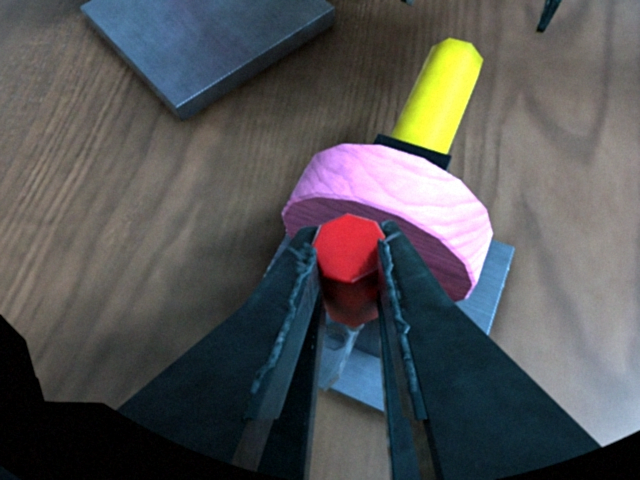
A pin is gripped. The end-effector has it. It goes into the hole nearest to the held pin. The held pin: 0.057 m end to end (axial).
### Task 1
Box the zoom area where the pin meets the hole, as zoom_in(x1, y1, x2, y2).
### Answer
zoom_in(300, 270, 400, 370)
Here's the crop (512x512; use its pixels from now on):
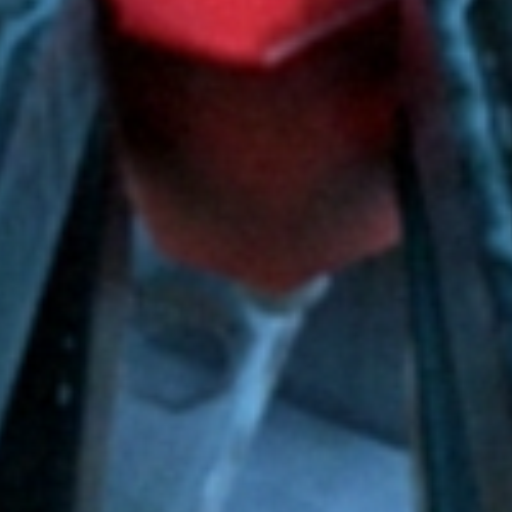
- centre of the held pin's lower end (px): [280, 297]
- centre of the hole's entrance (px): [176, 336]
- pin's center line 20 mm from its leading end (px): [273, 188]
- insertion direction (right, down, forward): [0.06, 0.45, 0.89]
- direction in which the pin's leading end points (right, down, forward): [0.08, 0.45, 0.89]
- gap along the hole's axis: 6 mm
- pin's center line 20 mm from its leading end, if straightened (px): [281, 186]
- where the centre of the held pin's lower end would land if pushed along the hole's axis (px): [280, 328]

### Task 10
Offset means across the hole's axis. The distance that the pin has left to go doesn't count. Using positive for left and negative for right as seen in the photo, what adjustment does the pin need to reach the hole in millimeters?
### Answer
+6 mm

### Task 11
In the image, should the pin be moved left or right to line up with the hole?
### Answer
Left

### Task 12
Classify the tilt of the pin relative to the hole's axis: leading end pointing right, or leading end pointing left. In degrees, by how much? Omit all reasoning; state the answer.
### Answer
1° right

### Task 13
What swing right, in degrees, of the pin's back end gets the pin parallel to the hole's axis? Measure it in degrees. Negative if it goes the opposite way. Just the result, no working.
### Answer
1
